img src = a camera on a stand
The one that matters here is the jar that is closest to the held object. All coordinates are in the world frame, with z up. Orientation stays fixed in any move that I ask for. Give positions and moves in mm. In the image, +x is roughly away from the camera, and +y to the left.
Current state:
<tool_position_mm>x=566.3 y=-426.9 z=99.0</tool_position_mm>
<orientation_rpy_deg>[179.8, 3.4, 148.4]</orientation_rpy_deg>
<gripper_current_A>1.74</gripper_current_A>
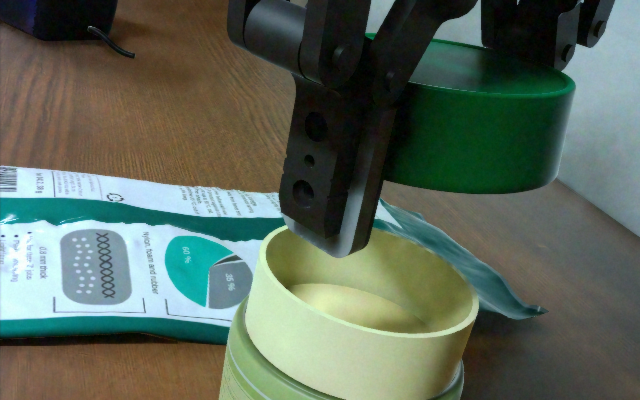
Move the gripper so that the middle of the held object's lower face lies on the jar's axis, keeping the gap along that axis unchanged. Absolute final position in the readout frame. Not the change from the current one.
x=558.5 y=-421.8 z=99.0
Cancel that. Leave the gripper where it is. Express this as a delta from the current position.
x=0.0 y=0.0 z=0.0
